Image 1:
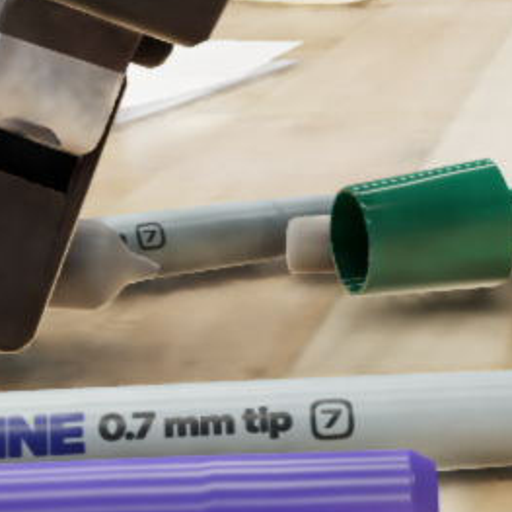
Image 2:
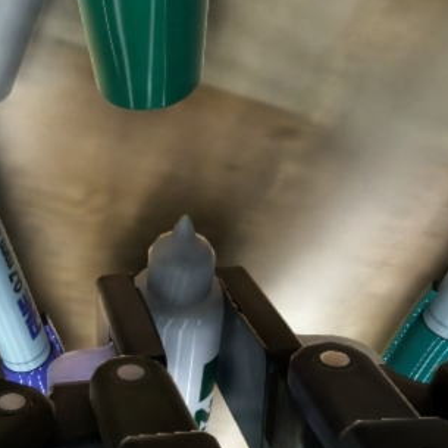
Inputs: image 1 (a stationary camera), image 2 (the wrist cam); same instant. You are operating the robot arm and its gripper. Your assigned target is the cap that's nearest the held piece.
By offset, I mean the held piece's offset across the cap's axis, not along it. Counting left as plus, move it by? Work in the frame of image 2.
4.7 mm
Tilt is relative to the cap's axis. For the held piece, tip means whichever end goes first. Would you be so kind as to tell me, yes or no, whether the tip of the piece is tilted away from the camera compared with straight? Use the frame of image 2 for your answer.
Yes
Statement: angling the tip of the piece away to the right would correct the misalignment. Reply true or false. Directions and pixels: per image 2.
false
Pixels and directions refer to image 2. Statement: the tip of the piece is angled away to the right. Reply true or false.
true
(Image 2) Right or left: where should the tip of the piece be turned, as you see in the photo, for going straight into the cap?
left
